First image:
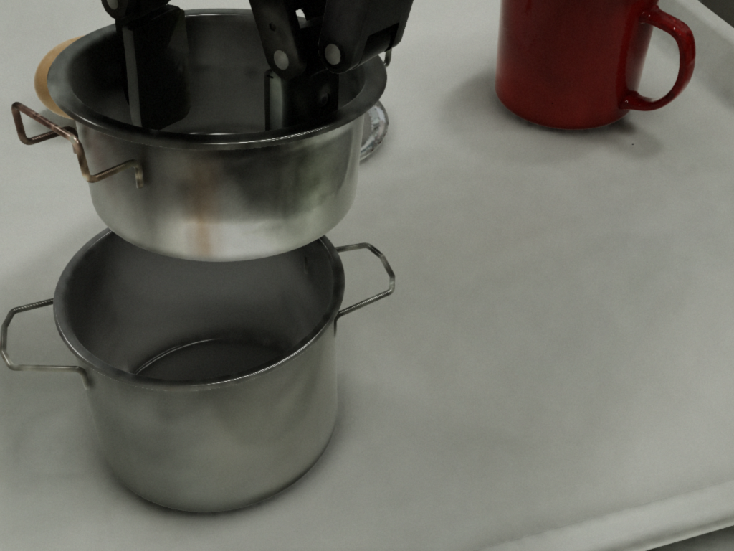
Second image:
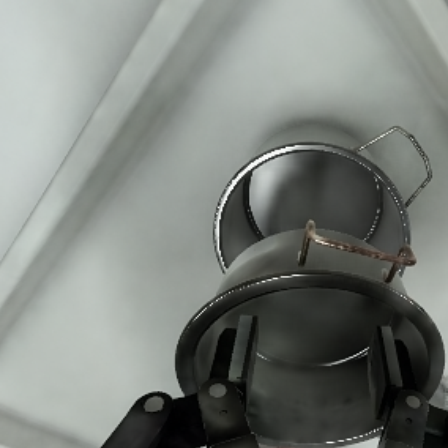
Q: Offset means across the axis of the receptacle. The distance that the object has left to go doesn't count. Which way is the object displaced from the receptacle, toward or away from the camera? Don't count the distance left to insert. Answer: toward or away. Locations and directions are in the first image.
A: away
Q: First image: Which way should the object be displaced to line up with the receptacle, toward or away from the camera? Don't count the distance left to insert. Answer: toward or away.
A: toward
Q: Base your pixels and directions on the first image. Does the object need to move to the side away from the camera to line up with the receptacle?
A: No
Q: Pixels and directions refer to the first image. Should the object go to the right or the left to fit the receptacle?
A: It should go to the left.
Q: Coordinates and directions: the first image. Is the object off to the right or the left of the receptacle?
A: It's off to the right.
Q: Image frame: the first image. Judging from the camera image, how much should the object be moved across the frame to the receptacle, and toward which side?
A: 12 mm toward the left
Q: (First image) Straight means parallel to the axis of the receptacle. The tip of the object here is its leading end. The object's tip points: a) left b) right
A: a
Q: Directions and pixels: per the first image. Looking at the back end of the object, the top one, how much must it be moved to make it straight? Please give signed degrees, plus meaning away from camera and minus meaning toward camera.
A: -5°
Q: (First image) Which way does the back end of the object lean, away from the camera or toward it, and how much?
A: Away from the camera, 5 degrees.
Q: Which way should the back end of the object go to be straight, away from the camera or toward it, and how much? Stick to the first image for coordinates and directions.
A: Toward the camera, 5 degrees.
